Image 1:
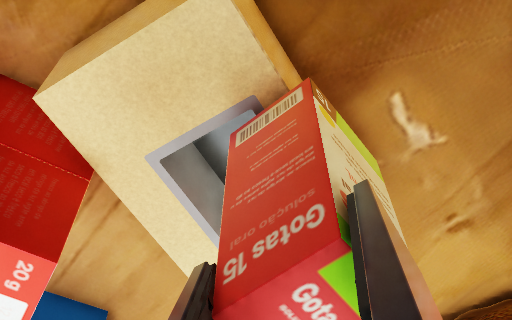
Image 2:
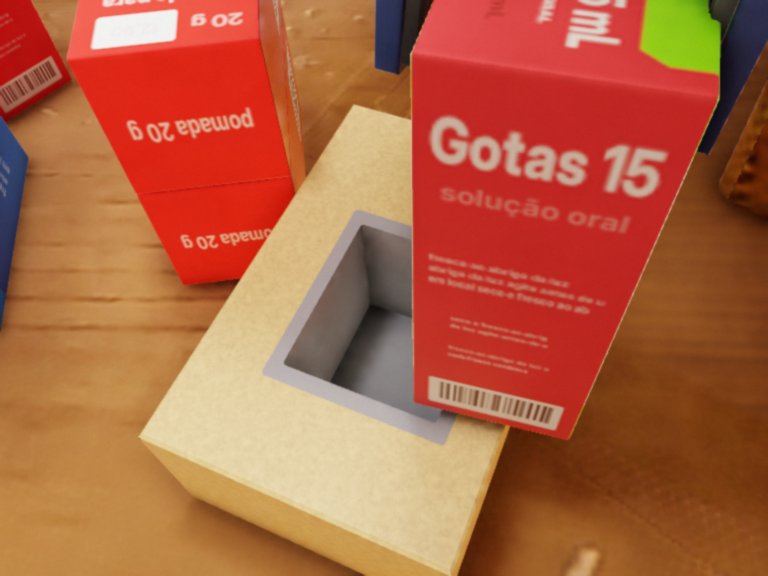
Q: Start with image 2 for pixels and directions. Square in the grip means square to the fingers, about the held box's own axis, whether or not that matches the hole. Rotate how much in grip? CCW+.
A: -7°

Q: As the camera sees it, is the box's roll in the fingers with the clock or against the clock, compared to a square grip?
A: against the clock

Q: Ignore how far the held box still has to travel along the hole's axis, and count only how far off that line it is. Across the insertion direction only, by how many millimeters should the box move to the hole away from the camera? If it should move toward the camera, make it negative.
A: +6.9 mm

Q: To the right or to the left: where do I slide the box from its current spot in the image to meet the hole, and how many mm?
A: To the left, 25.9 mm

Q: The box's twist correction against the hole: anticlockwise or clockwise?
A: The twist correction is clockwise.

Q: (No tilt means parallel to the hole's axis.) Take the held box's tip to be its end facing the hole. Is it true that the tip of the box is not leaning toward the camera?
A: No

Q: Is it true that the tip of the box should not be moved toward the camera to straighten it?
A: Yes

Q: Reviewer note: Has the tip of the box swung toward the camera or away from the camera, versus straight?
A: The tip has swung 3° toward the camera.
